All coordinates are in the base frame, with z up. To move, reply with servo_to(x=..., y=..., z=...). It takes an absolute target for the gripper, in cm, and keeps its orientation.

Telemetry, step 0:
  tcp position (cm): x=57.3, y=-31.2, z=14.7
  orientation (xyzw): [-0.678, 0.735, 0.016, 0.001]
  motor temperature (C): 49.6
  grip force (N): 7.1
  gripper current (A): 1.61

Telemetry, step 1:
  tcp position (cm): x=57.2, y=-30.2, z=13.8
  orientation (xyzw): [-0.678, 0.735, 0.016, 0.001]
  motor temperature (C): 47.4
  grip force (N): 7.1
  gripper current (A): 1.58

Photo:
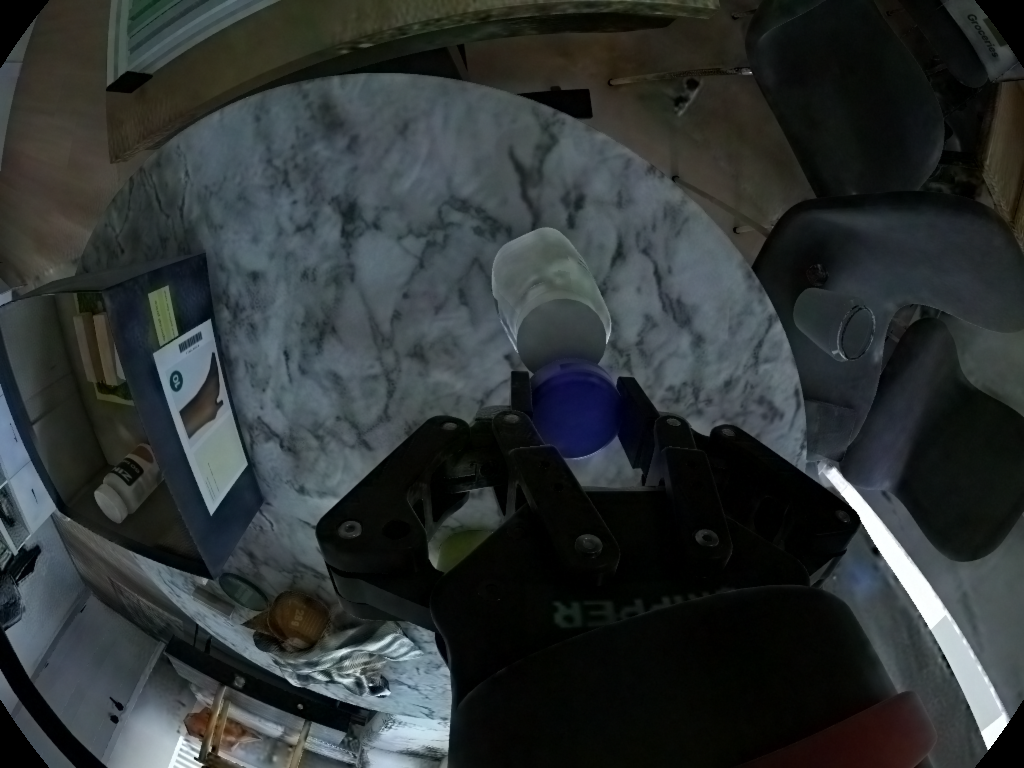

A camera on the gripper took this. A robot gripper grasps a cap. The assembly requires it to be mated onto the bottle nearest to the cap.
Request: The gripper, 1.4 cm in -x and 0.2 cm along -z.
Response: servo_to(x=55.8, y=-30.2, z=13.6)
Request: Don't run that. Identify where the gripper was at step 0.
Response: x=57.3, y=-31.2, z=14.7
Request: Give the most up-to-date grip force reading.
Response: 7.1 N
